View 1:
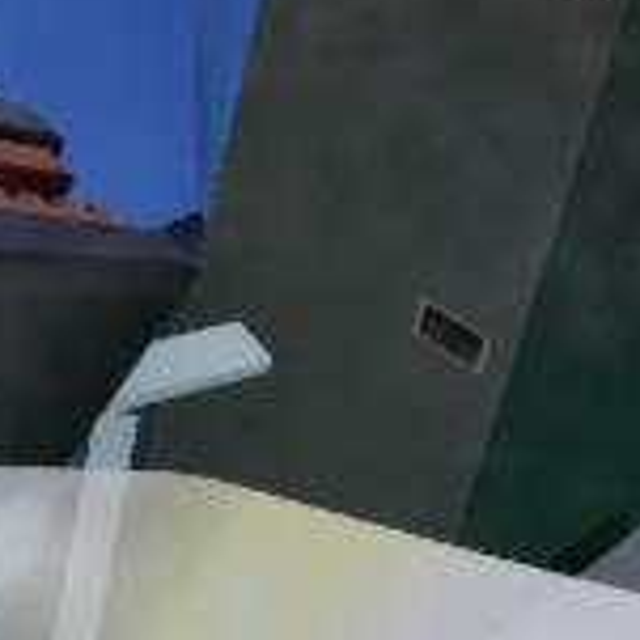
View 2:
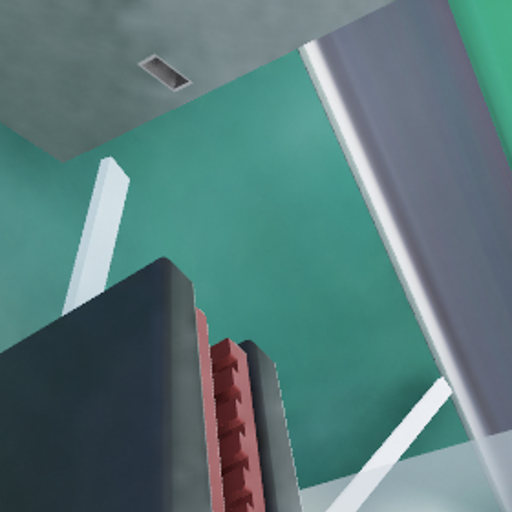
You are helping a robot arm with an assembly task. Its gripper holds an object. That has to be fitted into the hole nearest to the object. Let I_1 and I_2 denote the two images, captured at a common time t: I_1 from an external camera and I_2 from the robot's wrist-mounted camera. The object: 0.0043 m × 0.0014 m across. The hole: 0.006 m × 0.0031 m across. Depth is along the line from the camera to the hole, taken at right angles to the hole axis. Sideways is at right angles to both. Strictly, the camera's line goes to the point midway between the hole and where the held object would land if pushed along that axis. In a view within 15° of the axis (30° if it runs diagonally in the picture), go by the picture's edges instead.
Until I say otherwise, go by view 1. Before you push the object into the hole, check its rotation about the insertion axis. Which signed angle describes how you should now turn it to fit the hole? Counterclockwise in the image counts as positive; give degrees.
+14.6°

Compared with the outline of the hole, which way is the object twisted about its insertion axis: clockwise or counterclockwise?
It's twisted clockwise.

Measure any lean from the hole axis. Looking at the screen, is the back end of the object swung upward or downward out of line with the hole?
upward

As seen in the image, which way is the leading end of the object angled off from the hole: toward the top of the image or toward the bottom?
bottom

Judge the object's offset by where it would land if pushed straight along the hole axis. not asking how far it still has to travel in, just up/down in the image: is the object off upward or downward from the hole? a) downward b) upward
b

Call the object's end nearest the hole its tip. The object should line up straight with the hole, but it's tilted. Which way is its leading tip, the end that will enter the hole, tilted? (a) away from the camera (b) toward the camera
a
